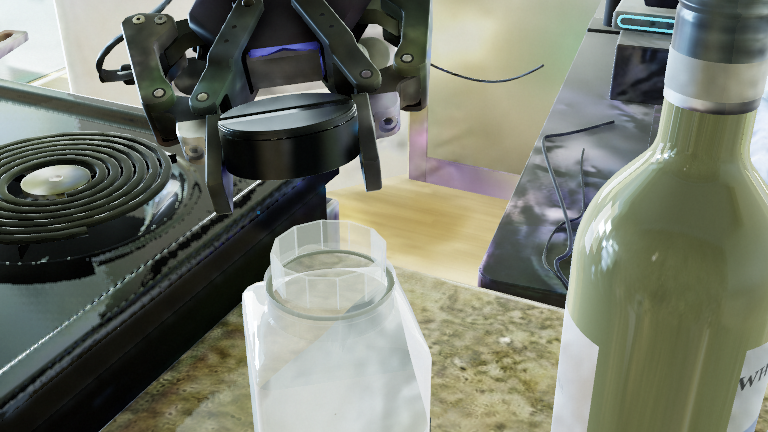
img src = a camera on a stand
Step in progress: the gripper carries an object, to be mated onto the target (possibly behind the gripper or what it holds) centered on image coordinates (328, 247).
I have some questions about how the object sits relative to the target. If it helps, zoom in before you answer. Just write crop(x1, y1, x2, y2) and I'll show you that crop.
crop(170, 40, 440, 310)
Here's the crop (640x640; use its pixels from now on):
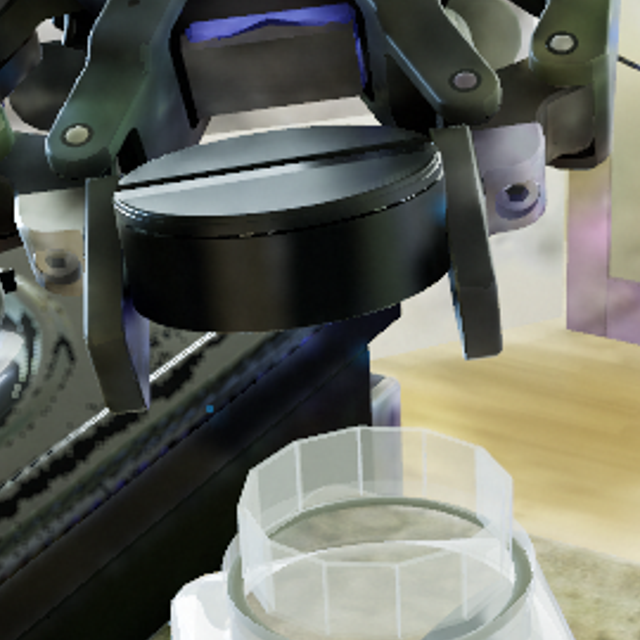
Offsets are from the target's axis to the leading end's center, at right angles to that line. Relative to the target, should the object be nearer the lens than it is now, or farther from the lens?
Nearer
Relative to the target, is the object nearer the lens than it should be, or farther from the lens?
Farther
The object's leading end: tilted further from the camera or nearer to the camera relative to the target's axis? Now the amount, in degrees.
nearer, 7.4°
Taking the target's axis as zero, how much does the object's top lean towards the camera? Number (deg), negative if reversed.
-7.4
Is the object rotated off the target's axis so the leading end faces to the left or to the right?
right
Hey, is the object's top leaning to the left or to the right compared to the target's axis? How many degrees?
left, 5.3°
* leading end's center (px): (293,277)
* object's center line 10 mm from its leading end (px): (285,221)
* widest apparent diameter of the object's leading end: 325 px
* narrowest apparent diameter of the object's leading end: 98 px
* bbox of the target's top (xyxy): [240, 426, 512, 567]
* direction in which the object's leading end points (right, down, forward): [0.11, 0.92, 0.38]
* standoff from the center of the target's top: 39.0 mm
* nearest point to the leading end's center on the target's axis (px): (368,293)
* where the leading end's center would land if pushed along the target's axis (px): (305,474)
